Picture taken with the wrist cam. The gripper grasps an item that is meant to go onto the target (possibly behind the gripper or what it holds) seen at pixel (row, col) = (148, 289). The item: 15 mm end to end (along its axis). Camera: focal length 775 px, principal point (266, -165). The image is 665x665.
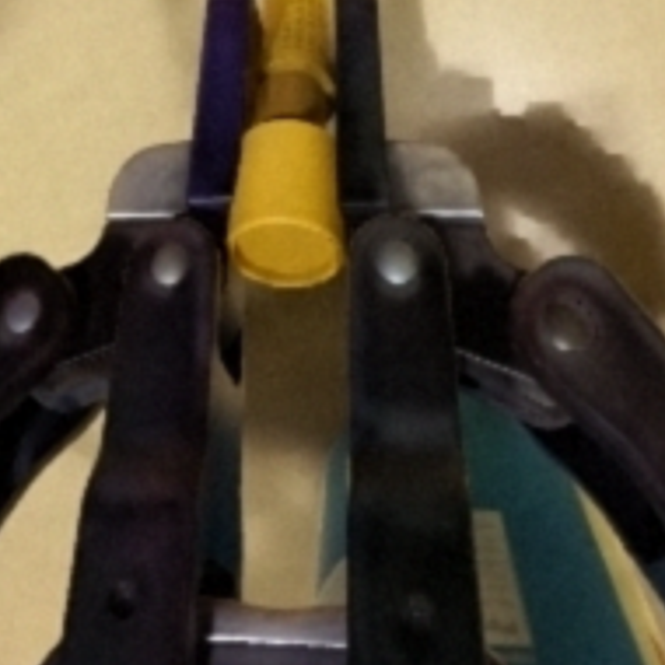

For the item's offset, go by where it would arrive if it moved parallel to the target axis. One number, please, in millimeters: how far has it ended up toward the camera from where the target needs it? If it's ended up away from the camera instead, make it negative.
+2 mm

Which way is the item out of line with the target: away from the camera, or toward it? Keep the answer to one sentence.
It is out of line toward the camera.

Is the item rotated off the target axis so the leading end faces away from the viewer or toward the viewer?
Toward

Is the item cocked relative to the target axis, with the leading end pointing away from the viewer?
No
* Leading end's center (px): (290, 152)
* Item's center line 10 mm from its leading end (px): (286, 216)
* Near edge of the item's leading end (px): (292, 117)
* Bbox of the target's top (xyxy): [250, 113, 327, 181]
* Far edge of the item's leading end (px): (288, 185)
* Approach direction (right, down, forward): [0.06, -0.22, 0.97]
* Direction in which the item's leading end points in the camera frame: [0.07, -0.52, 0.85]
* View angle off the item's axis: 53 degrees
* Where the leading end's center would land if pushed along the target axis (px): (291, 138)
